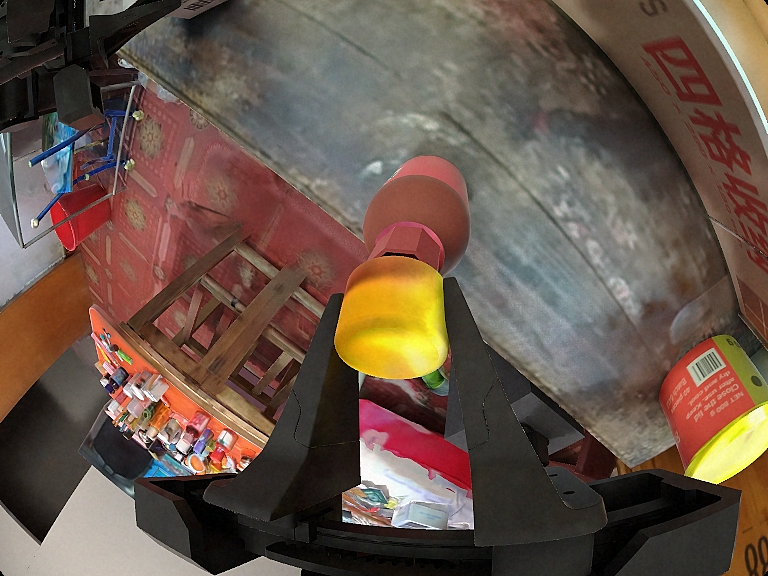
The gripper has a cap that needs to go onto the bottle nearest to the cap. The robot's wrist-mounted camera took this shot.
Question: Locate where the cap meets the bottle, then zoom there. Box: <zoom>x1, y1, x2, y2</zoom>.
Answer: <zoom>310, 190, 510, 390</zoom>
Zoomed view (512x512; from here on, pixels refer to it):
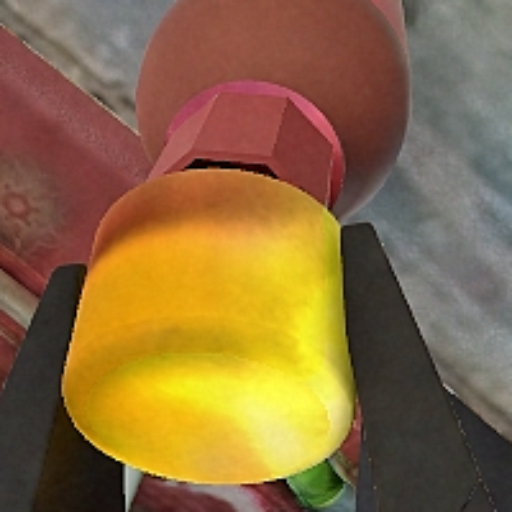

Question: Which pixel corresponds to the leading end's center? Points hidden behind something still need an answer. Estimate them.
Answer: (223, 254)

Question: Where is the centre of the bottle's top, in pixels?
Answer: (229, 236)

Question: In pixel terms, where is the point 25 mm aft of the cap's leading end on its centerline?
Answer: (207, 413)

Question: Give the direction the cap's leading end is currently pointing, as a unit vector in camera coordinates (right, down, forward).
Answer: [0.10, -0.73, 0.68]

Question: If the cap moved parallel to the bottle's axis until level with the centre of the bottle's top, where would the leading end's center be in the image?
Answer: (233, 221)

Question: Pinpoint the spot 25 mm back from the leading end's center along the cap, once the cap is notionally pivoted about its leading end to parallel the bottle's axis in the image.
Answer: (184, 371)

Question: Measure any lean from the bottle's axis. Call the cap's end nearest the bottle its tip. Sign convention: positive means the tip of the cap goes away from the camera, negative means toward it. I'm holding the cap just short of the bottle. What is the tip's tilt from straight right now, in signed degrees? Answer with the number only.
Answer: -14

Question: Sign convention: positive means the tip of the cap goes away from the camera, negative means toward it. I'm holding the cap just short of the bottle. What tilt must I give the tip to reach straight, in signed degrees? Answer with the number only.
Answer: 14

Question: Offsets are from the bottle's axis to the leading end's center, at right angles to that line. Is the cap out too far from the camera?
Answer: No

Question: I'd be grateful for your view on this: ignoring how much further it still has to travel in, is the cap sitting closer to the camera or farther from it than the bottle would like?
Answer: closer
